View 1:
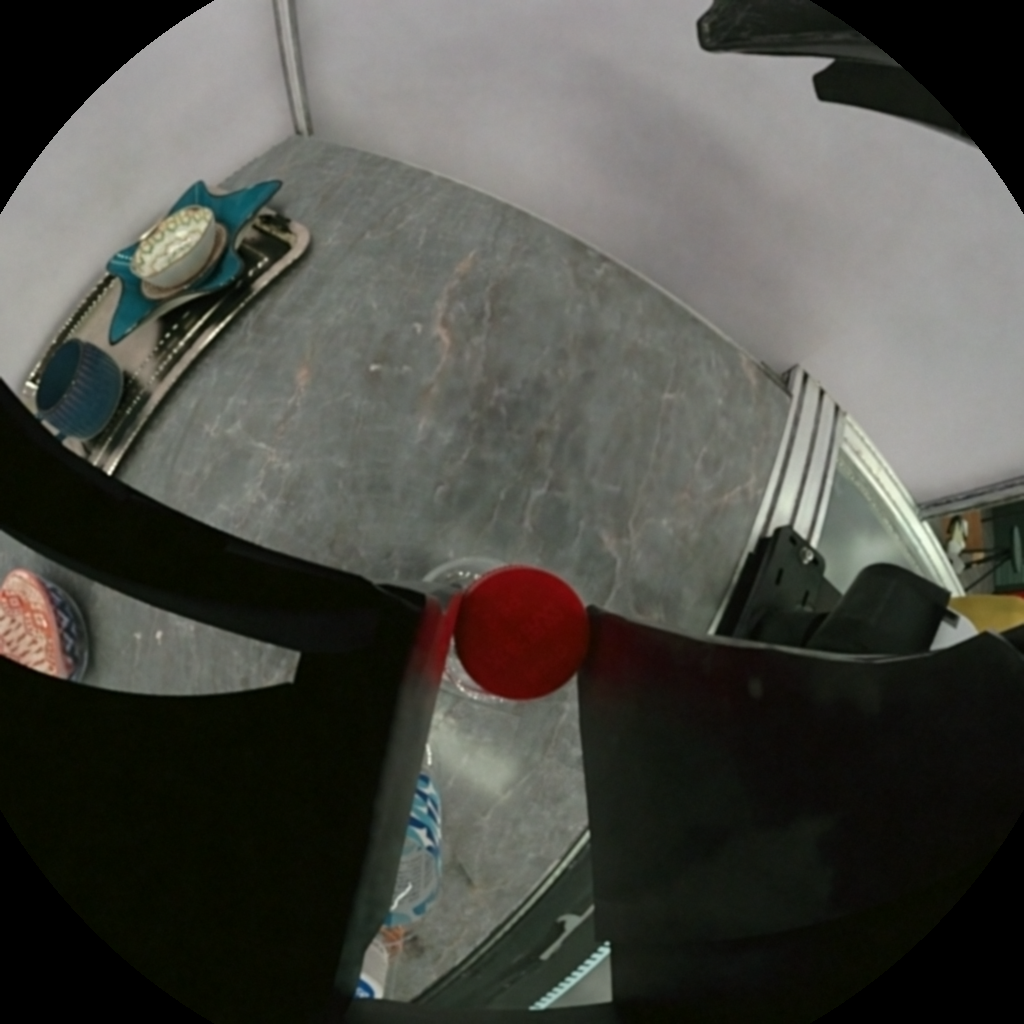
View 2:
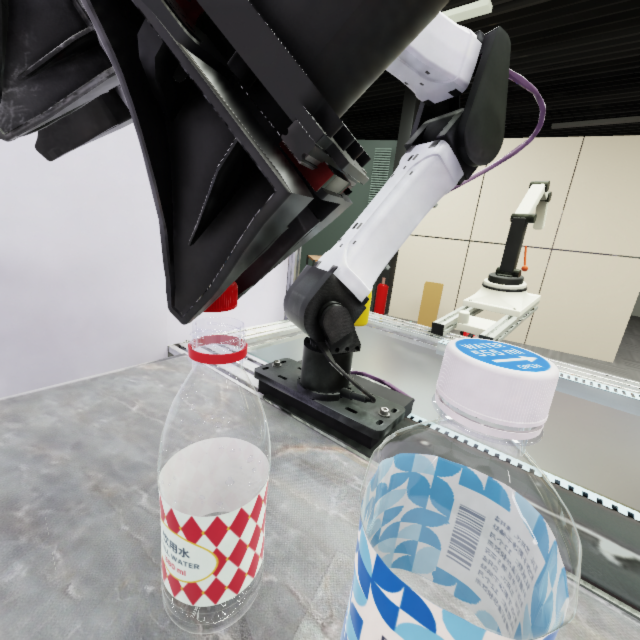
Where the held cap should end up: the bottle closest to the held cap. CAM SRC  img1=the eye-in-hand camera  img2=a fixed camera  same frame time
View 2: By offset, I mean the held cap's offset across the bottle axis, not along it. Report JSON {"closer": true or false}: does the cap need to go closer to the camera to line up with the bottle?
{"closer": true}
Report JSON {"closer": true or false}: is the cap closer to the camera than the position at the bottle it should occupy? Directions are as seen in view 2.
{"closer": false}
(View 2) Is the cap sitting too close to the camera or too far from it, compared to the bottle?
Too far
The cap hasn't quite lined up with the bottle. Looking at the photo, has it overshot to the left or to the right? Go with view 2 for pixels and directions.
It has overshot to the left.
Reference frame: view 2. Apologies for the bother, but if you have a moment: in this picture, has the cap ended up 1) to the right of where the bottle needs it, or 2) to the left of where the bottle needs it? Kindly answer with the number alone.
2
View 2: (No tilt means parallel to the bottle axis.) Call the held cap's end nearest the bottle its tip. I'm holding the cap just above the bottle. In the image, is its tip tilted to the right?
No
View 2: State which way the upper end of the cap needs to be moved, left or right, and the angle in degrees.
Left, 2.0 degrees
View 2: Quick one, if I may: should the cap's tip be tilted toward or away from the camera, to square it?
Toward
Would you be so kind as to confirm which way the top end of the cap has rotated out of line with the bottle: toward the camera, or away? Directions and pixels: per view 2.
Toward
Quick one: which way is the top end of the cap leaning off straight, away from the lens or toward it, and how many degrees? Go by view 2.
Toward the lens, 3.4°
